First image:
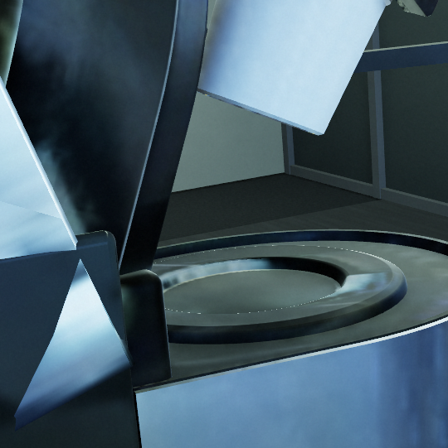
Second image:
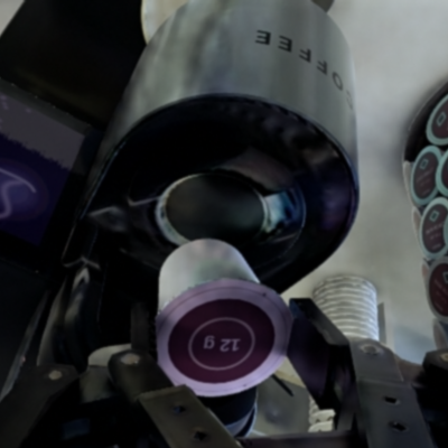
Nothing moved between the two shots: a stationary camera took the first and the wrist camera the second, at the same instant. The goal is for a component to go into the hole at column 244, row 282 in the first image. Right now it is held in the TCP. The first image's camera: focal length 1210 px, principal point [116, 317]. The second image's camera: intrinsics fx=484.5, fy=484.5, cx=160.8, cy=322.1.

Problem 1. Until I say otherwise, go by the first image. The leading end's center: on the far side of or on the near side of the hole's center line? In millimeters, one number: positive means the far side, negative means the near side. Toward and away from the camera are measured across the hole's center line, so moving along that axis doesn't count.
7

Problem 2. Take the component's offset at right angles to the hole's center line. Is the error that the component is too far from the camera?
Yes

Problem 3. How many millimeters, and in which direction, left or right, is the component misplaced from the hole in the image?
7 mm, right

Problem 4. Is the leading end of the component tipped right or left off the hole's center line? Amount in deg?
left, 25°

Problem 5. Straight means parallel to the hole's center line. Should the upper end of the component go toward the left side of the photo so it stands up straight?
Yes

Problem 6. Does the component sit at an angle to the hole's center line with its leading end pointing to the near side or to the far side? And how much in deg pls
near side, 8°

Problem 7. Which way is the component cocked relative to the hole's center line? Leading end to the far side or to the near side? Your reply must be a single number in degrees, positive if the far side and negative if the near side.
-8
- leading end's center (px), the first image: [256, 113]
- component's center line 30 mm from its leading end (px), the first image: [297, 3]
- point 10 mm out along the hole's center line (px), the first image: [241, 246]
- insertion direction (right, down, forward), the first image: [0.11, 0.95, 0.29]
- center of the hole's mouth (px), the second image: [213, 219]
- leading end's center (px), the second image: [203, 278]
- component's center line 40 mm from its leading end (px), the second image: [219, 336]
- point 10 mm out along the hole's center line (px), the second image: [210, 234]
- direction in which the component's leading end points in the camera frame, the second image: [-0.08, -0.58, 0.81]
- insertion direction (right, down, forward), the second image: [0.18, -0.83, 0.53]
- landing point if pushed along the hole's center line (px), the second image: [215, 204]
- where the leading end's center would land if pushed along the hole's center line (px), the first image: [268, 273]

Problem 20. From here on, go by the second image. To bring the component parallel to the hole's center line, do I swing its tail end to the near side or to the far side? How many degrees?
far side, 23°

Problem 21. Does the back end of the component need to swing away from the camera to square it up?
Yes
